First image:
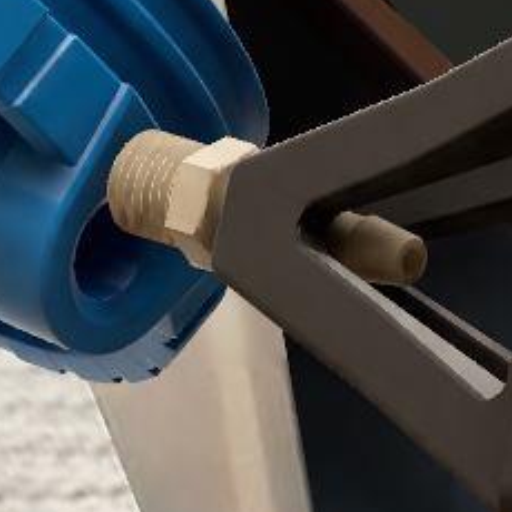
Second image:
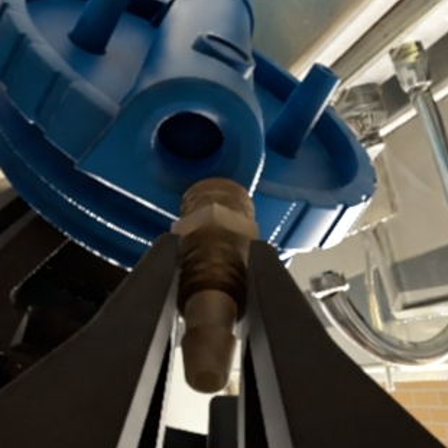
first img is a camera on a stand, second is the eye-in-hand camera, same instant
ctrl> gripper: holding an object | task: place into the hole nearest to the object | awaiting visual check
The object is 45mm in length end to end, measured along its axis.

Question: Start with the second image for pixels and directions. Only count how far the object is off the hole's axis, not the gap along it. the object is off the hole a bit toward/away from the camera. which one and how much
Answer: away, 9.3 mm

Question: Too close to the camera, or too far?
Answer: Too far.

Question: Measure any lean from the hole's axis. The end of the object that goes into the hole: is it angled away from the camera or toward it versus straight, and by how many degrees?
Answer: Toward the camera, 3.8°

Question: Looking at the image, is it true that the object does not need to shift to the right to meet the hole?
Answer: Yes
